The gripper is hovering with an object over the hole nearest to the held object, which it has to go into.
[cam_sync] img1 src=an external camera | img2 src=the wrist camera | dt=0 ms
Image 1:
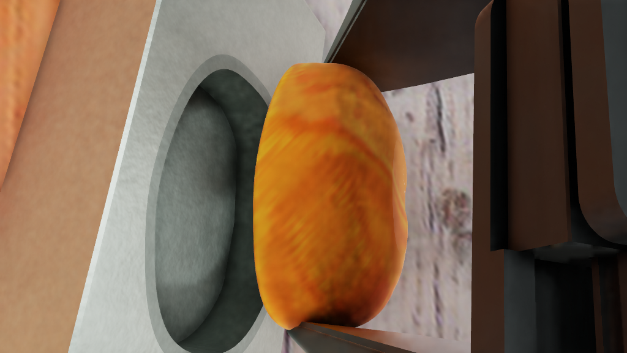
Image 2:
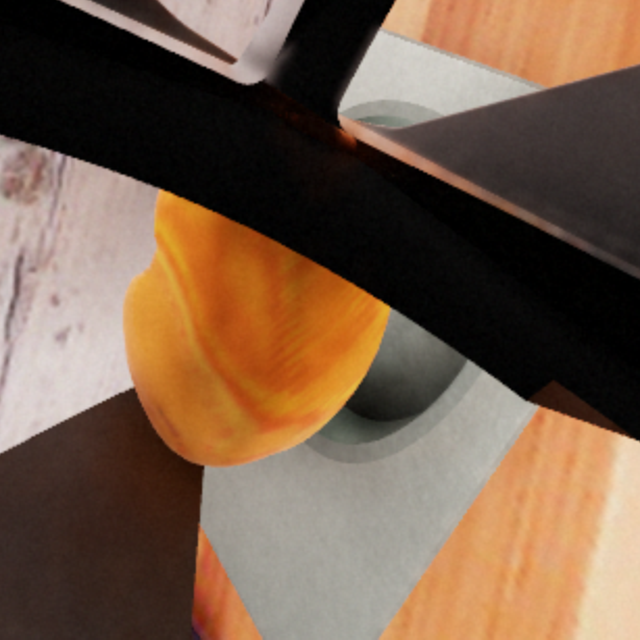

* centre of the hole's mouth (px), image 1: x=229, y=210
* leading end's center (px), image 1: x=302, y=195
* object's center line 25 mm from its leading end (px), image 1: x=401, y=194
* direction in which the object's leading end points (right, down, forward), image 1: [-0.91, 0.03, 0.42]
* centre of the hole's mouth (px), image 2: x=356, y=271
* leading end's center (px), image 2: x=275, y=278
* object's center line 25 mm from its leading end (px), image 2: x=172, y=291
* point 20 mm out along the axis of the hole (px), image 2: x=300, y=276
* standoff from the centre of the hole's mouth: 15.7 mm
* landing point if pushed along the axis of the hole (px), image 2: x=319, y=274
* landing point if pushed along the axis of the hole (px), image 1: x=248, y=194
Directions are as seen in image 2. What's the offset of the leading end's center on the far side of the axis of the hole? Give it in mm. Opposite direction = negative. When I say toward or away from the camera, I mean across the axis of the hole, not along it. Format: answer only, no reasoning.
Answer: 9.4
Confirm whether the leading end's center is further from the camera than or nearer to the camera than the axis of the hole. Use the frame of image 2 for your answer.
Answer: further
